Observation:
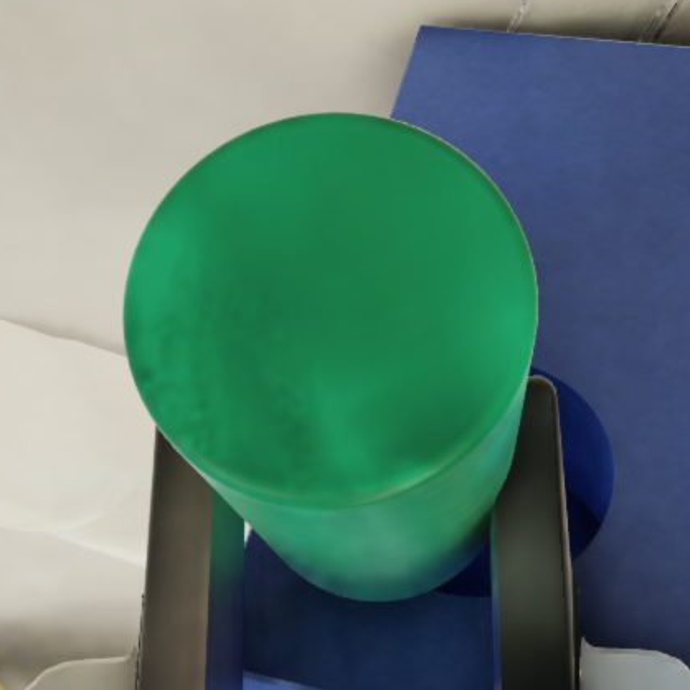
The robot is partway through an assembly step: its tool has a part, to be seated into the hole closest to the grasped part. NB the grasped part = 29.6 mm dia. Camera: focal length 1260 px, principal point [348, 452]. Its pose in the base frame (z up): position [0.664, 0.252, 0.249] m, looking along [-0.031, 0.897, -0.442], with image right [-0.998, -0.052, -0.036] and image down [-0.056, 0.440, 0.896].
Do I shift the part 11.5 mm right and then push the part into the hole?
No. Swing the part's rear end 14.3° away from the camera, pivoting on its leading end. Then make that move, and push it straight in.

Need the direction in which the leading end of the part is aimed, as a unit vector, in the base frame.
[-0.13, 0.96, -0.23]

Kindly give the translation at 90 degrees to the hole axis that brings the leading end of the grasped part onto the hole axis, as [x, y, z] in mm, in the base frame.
[-10.9, -2.6, -2.6]

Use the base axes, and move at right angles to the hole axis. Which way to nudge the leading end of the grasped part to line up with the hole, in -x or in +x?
-x

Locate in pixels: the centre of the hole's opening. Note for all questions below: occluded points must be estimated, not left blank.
[479, 473]

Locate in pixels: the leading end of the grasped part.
[378, 474]

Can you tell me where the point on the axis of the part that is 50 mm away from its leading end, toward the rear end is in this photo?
[336, 341]

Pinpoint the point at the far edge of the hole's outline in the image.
[446, 365]

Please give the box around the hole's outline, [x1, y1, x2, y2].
[351, 359, 614, 597]

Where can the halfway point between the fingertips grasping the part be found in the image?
[360, 415]

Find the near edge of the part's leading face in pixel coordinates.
[411, 598]

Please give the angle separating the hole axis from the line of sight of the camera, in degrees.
25.8°

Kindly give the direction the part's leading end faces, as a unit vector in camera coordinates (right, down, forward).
[0.09, 0.22, 0.97]

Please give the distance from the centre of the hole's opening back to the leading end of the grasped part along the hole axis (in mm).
6.0 mm

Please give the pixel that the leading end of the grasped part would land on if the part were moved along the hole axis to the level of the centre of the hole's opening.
[386, 496]

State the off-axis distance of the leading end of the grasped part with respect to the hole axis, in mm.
11.5 mm
